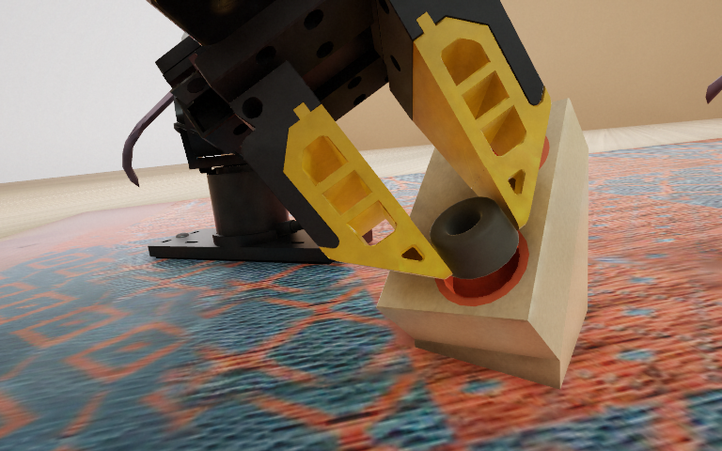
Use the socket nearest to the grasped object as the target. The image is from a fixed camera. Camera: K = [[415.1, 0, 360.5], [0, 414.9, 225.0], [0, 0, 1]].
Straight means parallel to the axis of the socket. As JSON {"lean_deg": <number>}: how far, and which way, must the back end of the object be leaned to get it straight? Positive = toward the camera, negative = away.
{"lean_deg": 11}

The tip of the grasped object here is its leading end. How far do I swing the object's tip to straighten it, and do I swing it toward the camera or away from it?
11°, away from the camera

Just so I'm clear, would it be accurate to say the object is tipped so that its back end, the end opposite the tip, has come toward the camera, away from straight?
No

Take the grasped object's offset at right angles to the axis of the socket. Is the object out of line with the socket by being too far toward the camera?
Yes

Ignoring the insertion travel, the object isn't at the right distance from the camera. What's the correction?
Move it farther from the camera.

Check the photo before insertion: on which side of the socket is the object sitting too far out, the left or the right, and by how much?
The right, 3 mm
